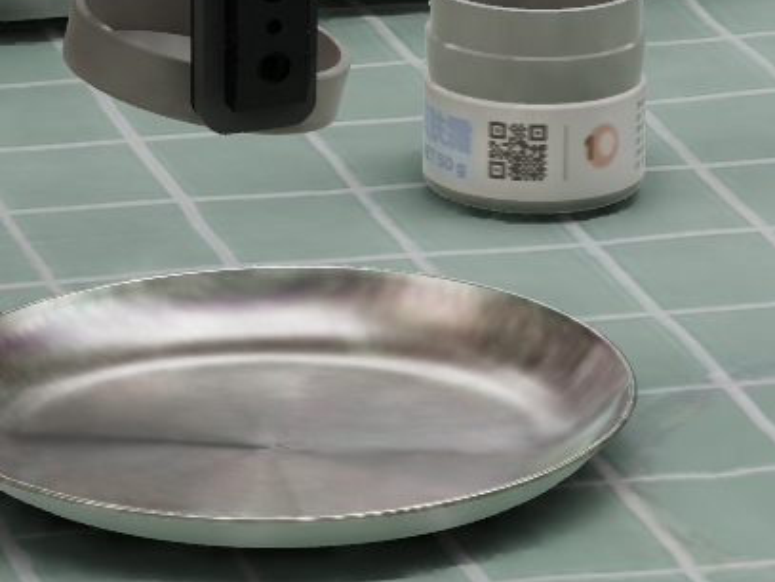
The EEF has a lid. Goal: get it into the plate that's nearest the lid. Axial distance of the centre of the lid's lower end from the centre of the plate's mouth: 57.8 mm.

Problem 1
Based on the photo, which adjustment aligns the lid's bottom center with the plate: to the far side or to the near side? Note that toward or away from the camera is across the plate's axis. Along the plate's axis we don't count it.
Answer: Near side

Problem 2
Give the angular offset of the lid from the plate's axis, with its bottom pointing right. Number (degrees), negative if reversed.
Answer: -13

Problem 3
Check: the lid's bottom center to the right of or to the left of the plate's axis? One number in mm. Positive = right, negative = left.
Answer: -12.9

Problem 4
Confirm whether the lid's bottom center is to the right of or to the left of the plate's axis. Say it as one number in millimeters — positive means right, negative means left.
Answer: -12.9
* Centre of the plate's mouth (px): (268, 391)
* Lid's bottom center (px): (199, 84)
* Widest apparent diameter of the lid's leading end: 283 px
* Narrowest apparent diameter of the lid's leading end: 81 px
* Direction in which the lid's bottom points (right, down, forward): [-0.25, 0.92, 0.30]
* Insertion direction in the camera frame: [-0.03, 0.95, 0.32]
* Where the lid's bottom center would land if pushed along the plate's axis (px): (200, 375)
